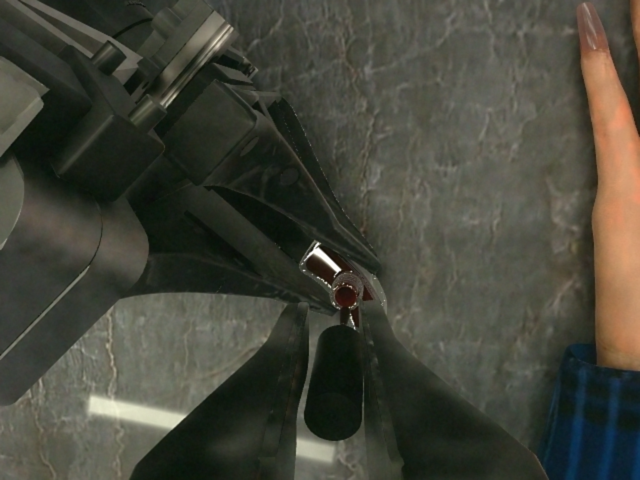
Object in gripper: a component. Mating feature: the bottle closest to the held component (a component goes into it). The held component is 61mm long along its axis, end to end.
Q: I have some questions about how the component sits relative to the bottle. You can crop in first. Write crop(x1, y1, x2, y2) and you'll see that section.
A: crop(300, 260, 400, 360)
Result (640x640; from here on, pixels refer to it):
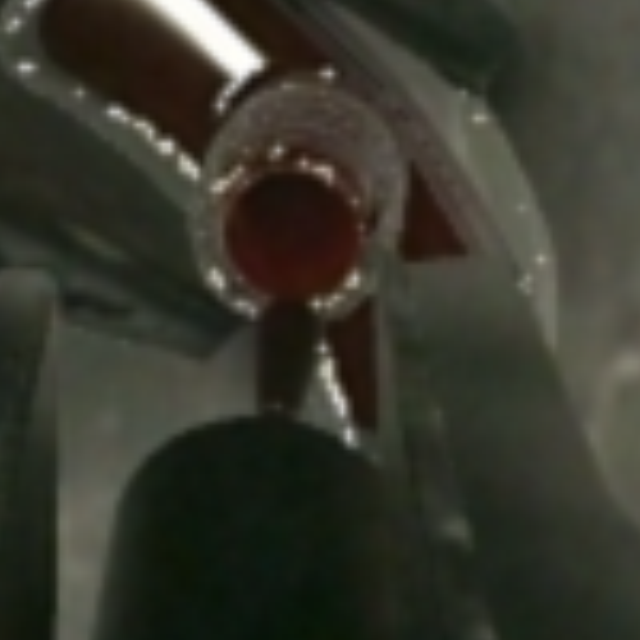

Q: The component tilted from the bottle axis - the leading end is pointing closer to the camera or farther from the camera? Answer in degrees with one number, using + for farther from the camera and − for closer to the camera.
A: -11

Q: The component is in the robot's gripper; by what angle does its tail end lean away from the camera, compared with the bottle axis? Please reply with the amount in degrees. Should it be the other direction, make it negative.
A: 11

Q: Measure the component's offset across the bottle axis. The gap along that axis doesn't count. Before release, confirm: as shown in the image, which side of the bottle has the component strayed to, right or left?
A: Right

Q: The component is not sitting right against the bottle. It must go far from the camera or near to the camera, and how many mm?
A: Near to the camera, by 5 mm.

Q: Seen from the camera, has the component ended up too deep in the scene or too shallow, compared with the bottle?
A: Too deep

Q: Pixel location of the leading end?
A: (291, 319)

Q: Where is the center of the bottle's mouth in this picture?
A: (291, 235)

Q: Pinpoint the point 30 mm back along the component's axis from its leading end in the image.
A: (259, 604)

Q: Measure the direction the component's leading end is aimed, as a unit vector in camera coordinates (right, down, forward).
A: [0.09, -0.34, 0.94]

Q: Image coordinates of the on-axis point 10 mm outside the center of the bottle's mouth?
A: (284, 284)

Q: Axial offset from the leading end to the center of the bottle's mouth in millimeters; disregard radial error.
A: 1 mm

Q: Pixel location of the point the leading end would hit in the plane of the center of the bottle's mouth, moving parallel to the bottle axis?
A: (292, 314)

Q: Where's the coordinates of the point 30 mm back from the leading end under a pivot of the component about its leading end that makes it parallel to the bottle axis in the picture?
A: (265, 498)

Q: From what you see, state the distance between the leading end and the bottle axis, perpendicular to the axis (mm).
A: 5 mm
